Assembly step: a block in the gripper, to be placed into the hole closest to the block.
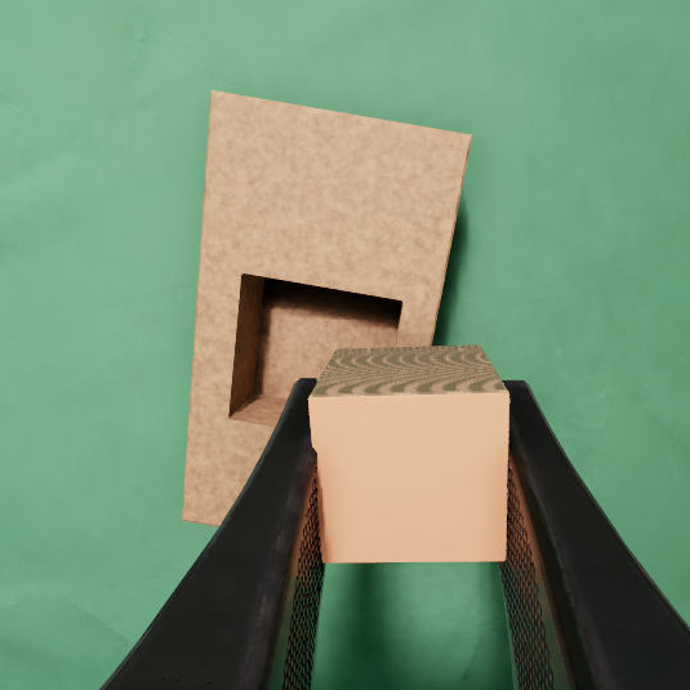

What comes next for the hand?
Turn the block 12° clockwise, as seen from its tail end. Shift the block 23.7 mm left and 3.0 mm toward the camera. Then slide it straight in.
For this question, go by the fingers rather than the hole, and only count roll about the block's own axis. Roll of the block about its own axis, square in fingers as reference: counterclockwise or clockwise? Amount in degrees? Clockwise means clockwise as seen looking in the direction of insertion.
Counterclockwise, 2°
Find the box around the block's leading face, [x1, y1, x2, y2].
[335, 344, 480, 474]
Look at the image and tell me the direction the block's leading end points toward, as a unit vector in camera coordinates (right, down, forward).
[0.04, -0.24, 0.97]
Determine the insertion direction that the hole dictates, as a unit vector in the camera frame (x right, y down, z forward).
[0.04, -0.24, 0.97]
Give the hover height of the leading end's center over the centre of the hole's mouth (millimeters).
3.6 mm
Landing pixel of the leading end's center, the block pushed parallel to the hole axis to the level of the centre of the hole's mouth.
[409, 405]
